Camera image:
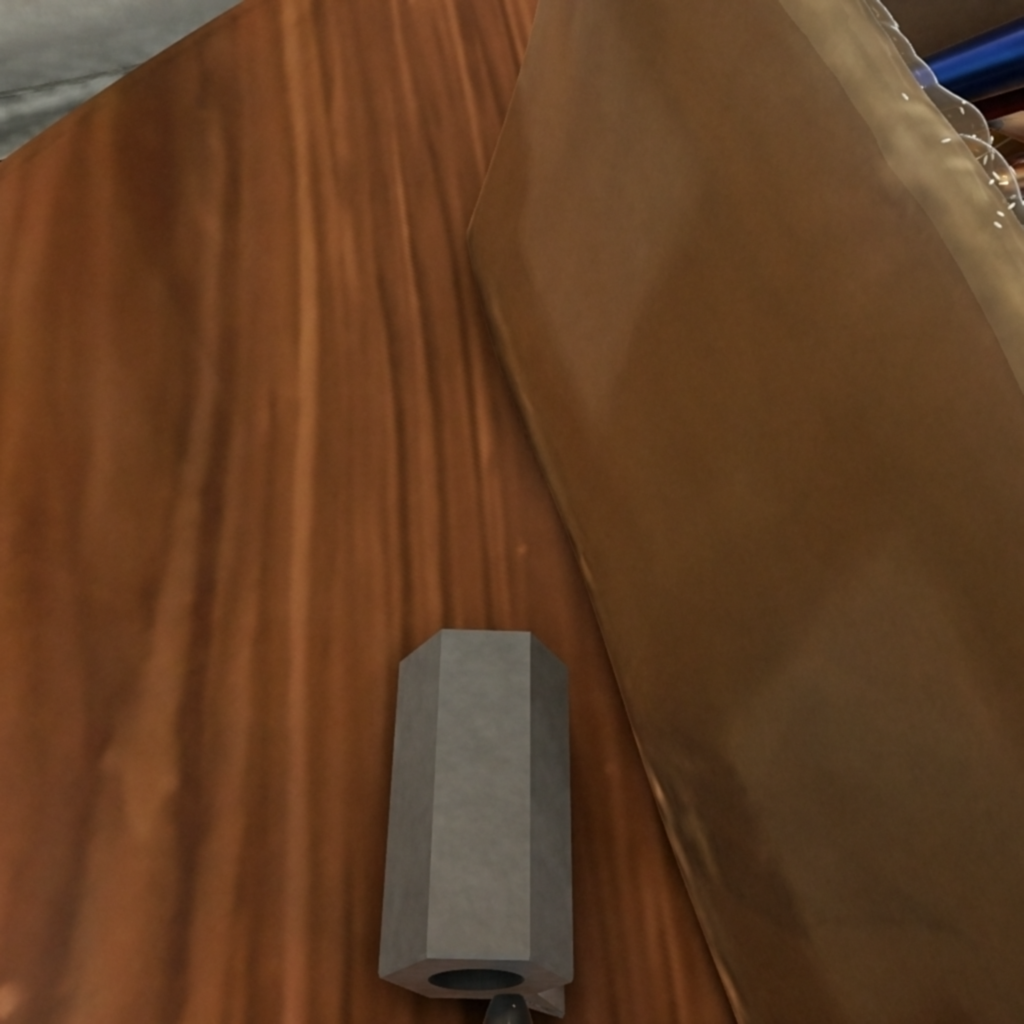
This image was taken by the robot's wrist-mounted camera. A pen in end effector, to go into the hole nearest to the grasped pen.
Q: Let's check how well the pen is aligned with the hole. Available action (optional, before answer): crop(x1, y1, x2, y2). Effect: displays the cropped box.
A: crop(350, 744, 630, 1024)
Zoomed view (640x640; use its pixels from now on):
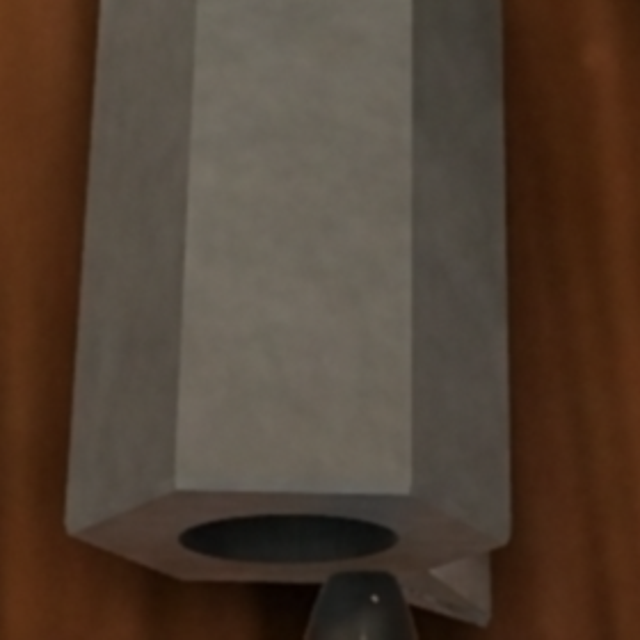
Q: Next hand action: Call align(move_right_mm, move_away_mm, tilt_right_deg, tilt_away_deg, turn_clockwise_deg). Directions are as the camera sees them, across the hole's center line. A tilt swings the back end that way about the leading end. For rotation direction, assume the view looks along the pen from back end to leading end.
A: align(-4.0, -1.6, 0, -14, 0)
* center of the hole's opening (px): [288, 539]
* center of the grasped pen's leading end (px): [362, 570]
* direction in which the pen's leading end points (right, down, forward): [0.01, -0.94, 0.35]
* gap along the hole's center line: 1.2 mm
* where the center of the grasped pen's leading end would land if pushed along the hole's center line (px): [362, 547]
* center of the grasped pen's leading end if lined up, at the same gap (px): [287, 562]
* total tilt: 14°
